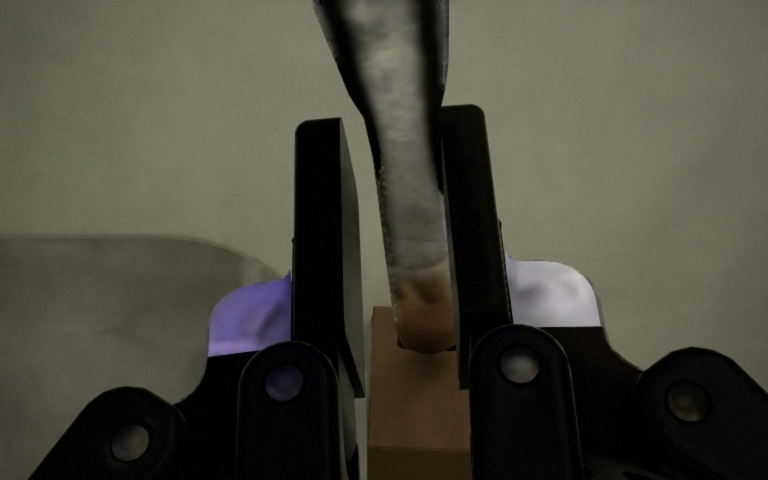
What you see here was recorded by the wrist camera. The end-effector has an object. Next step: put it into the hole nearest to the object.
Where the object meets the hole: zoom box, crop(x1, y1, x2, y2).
crop(280, 150, 560, 430)
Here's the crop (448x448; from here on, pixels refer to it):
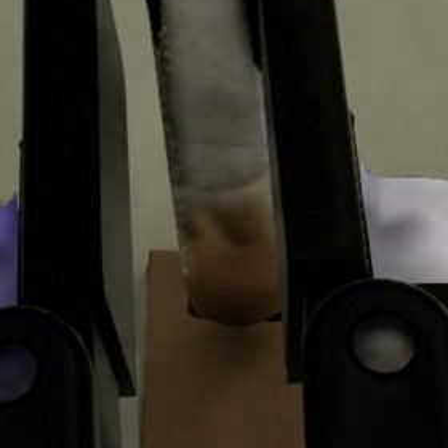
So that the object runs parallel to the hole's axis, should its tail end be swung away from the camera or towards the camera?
away
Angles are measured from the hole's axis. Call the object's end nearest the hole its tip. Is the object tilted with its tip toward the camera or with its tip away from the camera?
It's tilted 14° with its tip away from the camera.
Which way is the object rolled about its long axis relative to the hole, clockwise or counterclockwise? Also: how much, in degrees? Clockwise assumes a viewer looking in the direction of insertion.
counterclockwise, 5 degrees
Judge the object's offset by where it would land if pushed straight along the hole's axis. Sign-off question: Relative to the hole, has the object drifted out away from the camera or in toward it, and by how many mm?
In toward the camera, 4.5 mm
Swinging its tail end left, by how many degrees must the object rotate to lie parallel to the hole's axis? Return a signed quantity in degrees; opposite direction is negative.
-4
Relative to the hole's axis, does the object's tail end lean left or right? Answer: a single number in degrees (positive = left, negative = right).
+4
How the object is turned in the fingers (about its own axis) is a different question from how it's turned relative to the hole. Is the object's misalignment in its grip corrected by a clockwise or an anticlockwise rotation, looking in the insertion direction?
Clockwise
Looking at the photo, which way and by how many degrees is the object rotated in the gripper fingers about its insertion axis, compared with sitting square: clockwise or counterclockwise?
counterclockwise, 2°
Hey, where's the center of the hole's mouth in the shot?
x=241, y=304
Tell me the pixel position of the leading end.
x=243, y=317
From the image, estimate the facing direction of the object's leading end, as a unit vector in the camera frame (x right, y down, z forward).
[0.09, 0.42, 0.91]
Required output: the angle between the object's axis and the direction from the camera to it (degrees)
18 degrees
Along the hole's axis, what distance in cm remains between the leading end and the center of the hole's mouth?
0.35 cm
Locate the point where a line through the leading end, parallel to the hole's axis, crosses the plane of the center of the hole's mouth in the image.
x=241, y=328
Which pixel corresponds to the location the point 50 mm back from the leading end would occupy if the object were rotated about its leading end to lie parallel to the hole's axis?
x=265, y=118
